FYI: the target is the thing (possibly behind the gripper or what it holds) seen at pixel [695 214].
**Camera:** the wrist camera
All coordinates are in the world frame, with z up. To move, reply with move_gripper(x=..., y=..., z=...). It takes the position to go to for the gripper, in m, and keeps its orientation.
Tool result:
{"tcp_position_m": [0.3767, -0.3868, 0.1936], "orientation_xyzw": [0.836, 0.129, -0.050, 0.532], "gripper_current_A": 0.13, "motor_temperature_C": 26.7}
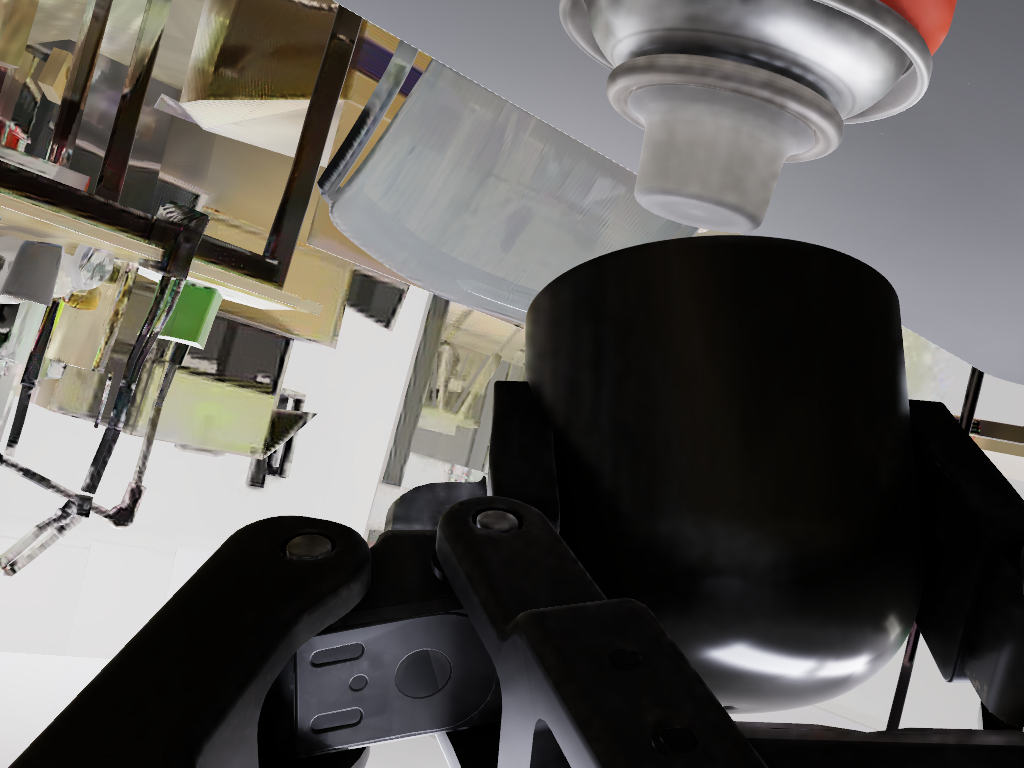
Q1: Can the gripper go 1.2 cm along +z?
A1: move_gripper(x=0.3767, y=-0.3868, z=0.2056)

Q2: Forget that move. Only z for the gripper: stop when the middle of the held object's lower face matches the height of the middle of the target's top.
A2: move_gripper(x=0.3767, y=-0.3868, z=0.1811)
